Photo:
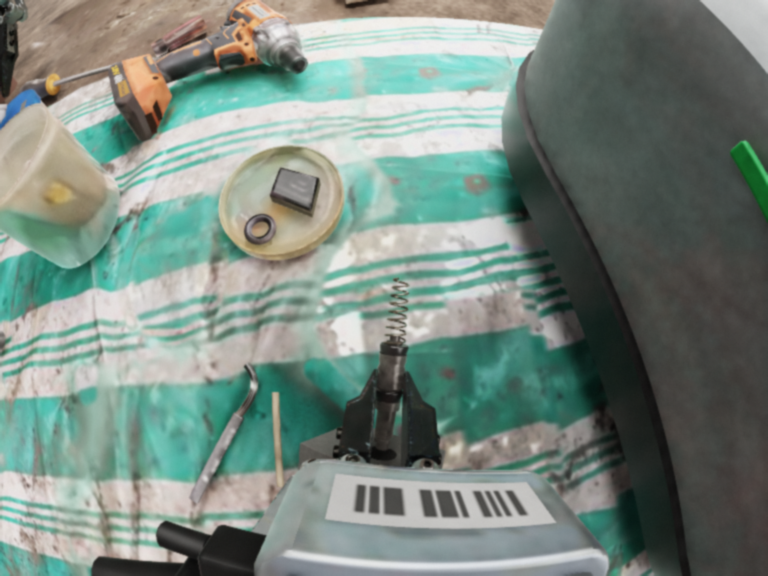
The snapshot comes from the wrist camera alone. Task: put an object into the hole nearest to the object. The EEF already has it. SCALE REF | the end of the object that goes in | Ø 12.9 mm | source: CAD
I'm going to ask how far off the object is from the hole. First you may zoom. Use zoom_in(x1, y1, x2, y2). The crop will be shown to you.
zoom_in(330, 350, 470, 490)
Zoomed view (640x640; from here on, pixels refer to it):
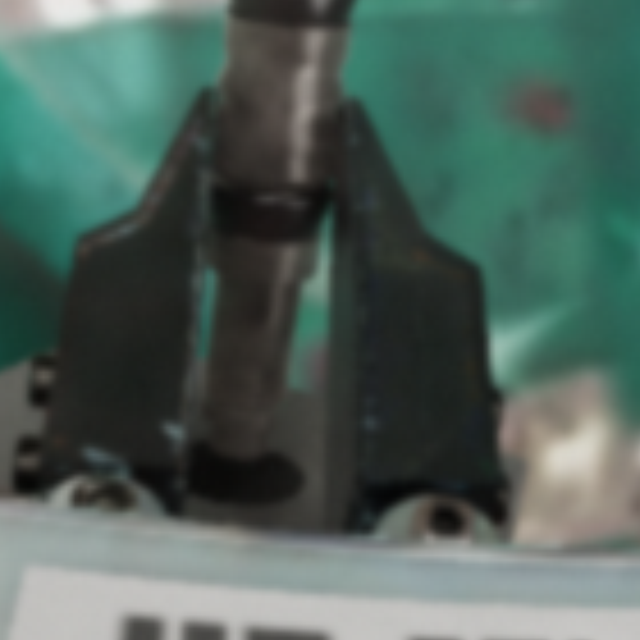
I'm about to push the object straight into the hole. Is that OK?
Yes. It's lined up and straight, so push it straight in.
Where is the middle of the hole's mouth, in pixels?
(231, 471)
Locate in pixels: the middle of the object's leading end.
(238, 446)
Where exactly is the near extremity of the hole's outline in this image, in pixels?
(226, 504)
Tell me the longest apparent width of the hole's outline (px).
148
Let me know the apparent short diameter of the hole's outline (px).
62
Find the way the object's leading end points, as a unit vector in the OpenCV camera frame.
[-0.11, 0.99, 0.03]
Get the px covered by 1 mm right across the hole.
8.7
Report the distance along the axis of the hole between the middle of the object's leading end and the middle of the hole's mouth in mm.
3.3 mm
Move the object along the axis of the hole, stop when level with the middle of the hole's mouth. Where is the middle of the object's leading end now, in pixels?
(234, 471)
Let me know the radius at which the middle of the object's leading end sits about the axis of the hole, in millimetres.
0.4
